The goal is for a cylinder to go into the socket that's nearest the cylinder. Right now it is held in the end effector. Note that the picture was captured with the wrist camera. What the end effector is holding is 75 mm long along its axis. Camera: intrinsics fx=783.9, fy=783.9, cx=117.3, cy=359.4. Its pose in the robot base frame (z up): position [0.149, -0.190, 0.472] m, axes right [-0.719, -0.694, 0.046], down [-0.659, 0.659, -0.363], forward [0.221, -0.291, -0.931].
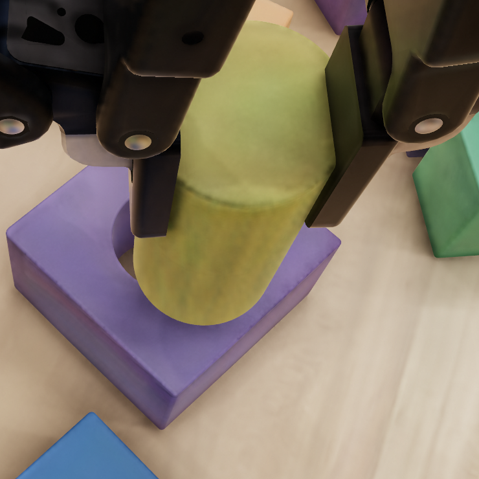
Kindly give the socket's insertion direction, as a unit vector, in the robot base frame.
[0.00, 0.00, -1.00]
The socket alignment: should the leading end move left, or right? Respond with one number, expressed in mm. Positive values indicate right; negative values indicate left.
-9.7
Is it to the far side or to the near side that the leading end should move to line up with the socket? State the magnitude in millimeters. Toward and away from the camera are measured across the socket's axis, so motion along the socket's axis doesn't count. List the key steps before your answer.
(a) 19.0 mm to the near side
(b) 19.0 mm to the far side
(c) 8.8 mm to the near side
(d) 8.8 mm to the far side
Leading end at [202, 259], socket at [174, 236]
Gap along the axis ≈ 23.4 mm
Pushed straight in, it lands at [191, 296]
Its miss has a component of 54.6 px to the near side
Scale that way ≈ 2.87 px/mm
Offset = 54.6 / 2.87 = 19.0 mm
Final answer: b
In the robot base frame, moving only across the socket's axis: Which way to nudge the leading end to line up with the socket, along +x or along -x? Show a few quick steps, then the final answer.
Move right ≈ -9.7 mm, along [-0.87, -0.49, 0.00]
Move to the far side ≈ 19.0 mm, along [0.49, -0.87, 0.00]
x: -9.7 × -0.87 + 19.0 × 0.49 = 17.7 mm
Final answer: +x
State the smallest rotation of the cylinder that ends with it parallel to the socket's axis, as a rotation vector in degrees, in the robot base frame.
[7, 4, 0]
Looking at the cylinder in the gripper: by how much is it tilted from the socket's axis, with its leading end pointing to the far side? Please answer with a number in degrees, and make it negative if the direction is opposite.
8
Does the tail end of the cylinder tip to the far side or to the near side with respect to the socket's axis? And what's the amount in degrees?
8° to the near side
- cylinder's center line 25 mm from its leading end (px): [213, 222]
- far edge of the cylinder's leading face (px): [218, 197]
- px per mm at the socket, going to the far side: 2.8
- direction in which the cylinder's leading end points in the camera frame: [-0.01, 0.23, 0.97]
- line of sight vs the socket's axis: 31°
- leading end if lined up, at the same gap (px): [183, 194]
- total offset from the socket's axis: 21.3 mm
